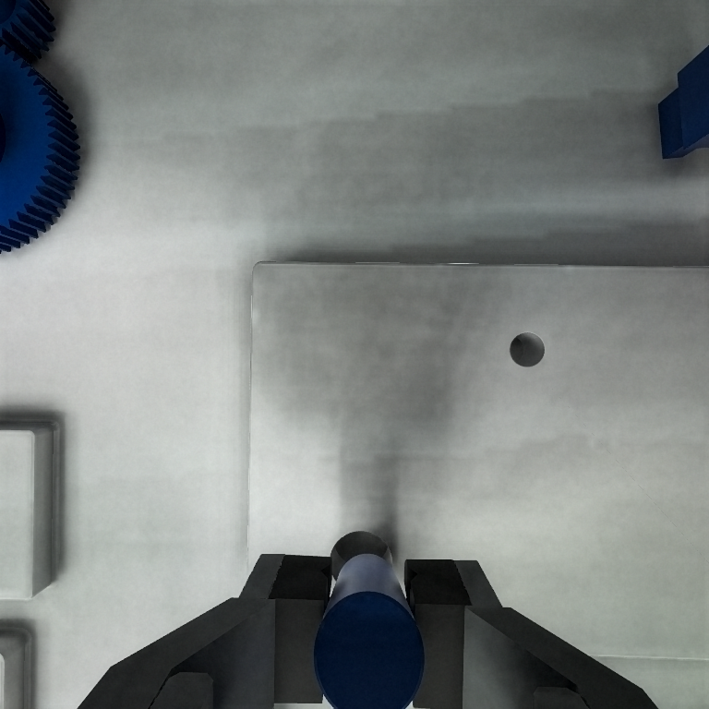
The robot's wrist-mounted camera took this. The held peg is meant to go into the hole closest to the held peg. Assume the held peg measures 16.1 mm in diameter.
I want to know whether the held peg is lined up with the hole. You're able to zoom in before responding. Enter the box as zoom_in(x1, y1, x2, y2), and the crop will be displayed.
zoom_in(240, 459, 490, 709)
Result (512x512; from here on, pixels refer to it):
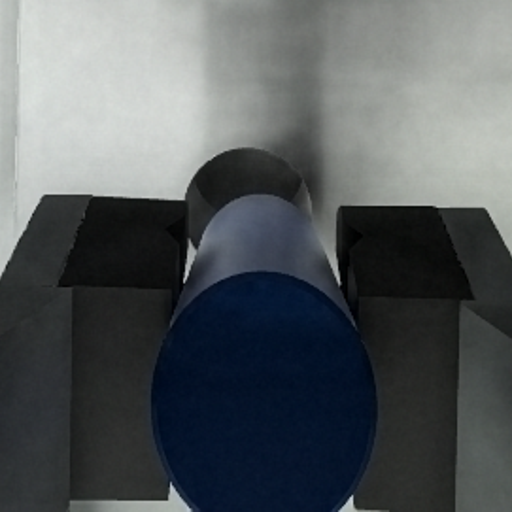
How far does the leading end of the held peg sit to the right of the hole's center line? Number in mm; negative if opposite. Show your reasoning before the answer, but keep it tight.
Leading end at (260, 264), hole at (247, 212)
Gap along the axis ≈ 4.8 mm
Pushed straight in, it lands at (260, 242)
Its miss has a component of 13.2 px right
Scale that way ≈ 7.55 px/mm
Offset = 13.2 / 7.55 = 1.7 mm
Answer: +1.7
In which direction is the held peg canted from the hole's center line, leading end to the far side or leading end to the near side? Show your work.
Leading end at (260, 264)
30 mm back along its center line: (262, 328)
If it were straight, that would be at (263, 459)
The difference has a component of 115.4 px to the near side
At about 10.95 px/mm, that's 115.4 / 10.95 = 10.5 mm
Its rear end leans asin(10.5 / 30) = 20° that way, so its leading end points to the far side
Answer: Far side
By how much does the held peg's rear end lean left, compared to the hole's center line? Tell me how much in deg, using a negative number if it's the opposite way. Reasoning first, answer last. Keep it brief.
Leading end at (260, 264)
30 mm back along its center line: (262, 328)
If it were straight, that would be at (263, 459)
The difference has a component of 1.1 px left
At about 10.98 px/mm, that's 1.1 / 10.98 = 0.1 mm
Its rear end leans asin(0.1 / 30) = 0° that way
Answer: 0
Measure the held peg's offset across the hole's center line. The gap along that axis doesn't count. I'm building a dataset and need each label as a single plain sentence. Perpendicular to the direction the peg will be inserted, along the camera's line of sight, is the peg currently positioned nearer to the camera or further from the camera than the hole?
It is positioned further from the camera.
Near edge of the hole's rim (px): (247, 148)
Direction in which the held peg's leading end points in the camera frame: [0.03, 0.35, 0.94]
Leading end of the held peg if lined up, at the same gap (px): (247, 232)
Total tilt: 21 deg
